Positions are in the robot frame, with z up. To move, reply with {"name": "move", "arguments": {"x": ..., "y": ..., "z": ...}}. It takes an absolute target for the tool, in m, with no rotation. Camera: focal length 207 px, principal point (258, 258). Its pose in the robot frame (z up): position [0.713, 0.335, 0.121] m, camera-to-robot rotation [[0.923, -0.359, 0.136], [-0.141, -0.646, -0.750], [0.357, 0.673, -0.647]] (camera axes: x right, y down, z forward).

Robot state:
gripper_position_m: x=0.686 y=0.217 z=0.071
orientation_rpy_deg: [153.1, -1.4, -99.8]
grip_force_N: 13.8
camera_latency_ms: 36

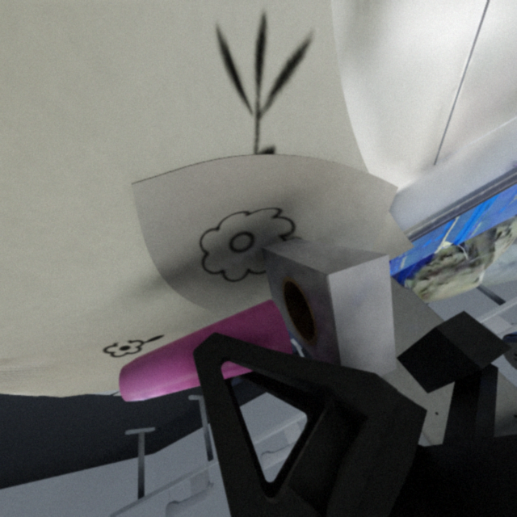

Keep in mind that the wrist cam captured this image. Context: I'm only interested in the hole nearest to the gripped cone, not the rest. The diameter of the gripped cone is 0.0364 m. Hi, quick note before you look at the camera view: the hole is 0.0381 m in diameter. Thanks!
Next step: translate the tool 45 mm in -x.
{"name": "move", "arguments": {"x": 0.641, "y": 0.217, "z": 0.071}}
